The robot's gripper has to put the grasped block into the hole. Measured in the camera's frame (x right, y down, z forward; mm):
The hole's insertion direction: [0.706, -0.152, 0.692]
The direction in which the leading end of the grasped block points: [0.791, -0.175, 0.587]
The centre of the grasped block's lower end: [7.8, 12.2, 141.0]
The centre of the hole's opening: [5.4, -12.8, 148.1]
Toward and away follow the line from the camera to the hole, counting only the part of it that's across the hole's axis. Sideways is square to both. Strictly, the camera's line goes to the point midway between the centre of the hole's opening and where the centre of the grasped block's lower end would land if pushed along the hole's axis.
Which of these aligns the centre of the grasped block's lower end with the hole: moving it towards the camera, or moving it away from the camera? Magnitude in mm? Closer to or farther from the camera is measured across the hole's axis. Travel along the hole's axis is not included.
Away, 3 mm

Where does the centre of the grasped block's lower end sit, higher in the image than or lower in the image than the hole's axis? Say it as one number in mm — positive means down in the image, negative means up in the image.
25

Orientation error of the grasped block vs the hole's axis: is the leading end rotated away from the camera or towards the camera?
Towards
